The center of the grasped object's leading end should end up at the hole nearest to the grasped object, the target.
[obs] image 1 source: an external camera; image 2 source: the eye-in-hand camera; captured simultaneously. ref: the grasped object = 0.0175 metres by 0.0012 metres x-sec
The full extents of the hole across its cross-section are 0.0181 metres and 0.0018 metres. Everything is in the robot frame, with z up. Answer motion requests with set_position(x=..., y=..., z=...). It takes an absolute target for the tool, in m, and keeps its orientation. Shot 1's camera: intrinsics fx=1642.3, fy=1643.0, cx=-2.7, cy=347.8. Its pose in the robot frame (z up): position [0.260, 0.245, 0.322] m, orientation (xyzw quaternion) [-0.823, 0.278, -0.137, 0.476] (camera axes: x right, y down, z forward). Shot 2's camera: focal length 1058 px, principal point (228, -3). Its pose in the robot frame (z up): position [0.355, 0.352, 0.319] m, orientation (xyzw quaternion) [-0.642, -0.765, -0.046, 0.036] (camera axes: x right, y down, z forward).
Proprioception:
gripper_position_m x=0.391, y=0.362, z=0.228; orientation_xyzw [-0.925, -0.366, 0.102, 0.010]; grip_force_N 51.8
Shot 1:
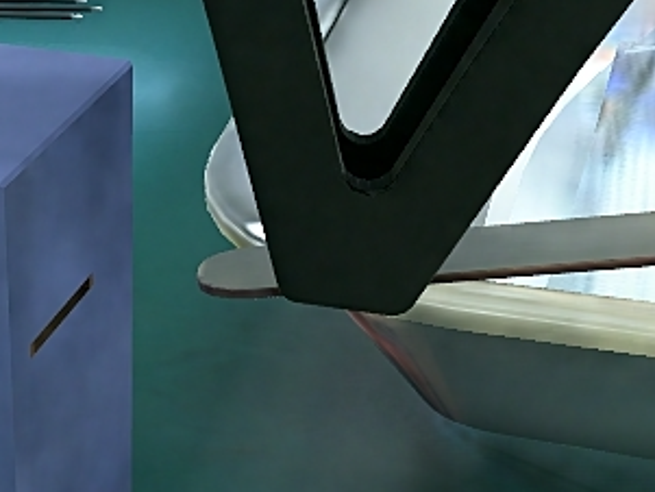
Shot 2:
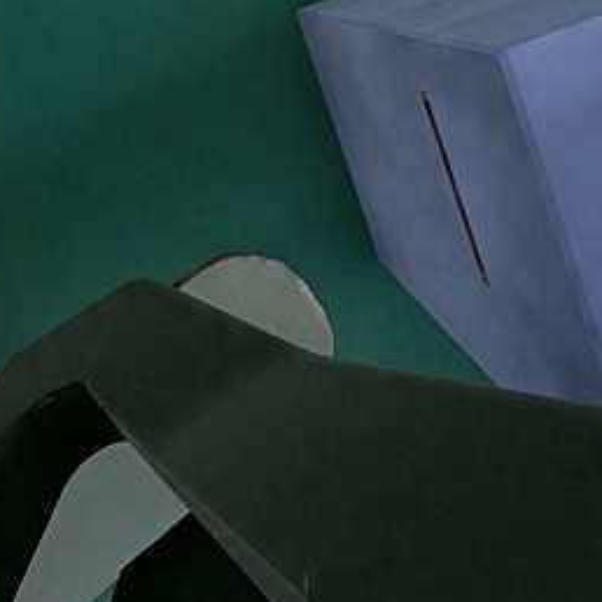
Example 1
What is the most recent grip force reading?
51.8 N

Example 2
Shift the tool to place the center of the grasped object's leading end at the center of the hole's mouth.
set_position(x=0.381, y=0.376, z=0.220)
